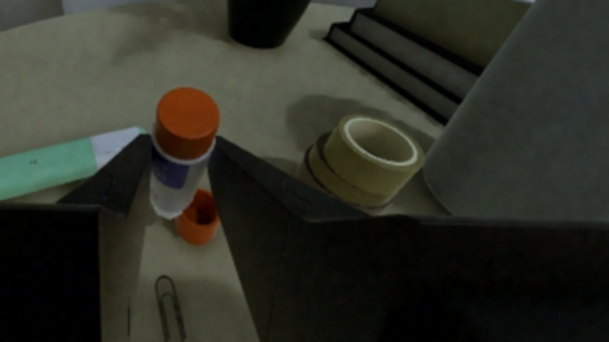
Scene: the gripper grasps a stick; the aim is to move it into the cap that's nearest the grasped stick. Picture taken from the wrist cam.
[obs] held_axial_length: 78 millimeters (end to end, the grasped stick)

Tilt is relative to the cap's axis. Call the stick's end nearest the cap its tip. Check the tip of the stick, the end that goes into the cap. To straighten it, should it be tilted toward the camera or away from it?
Toward the camera
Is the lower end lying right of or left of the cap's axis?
left
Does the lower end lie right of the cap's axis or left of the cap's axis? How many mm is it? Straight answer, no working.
15 mm left
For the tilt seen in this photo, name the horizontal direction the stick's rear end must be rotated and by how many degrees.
Left, 3°
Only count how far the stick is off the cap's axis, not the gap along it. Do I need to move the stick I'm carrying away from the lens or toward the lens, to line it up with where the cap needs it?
I need to move it away from the lens.
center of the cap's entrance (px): (199, 207)
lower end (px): (168, 200)
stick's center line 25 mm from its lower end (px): (172, 181)
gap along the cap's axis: 6 mm
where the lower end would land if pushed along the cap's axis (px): (167, 207)
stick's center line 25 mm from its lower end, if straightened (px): (172, 169)
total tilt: 13°
